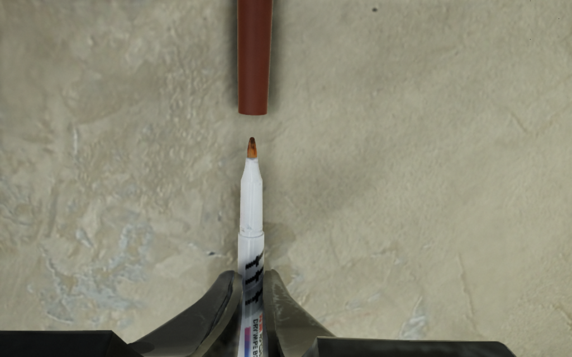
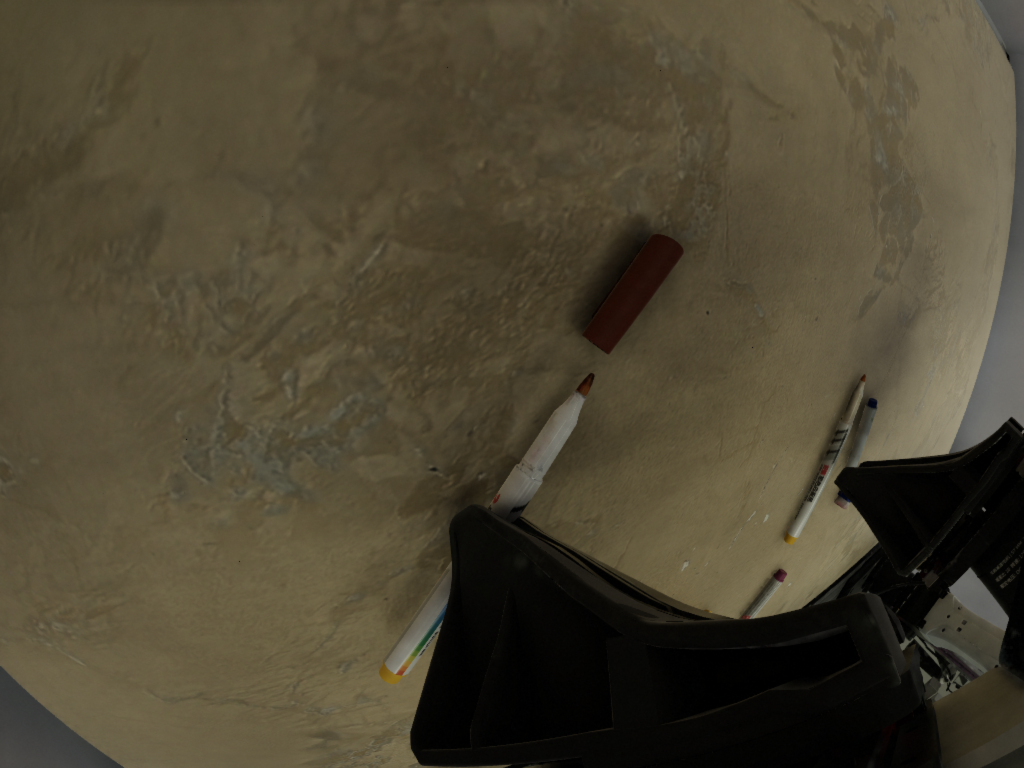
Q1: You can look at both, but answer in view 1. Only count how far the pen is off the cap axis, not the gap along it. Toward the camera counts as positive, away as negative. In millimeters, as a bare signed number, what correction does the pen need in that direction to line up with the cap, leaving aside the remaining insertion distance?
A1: -7.3
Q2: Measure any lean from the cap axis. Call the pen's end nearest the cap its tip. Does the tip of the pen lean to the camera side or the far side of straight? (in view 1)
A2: It leans to the far side, by 6°.
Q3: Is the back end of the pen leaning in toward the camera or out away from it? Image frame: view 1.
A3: toward
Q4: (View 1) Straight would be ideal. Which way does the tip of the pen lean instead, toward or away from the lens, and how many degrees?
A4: Away from the lens, 6°
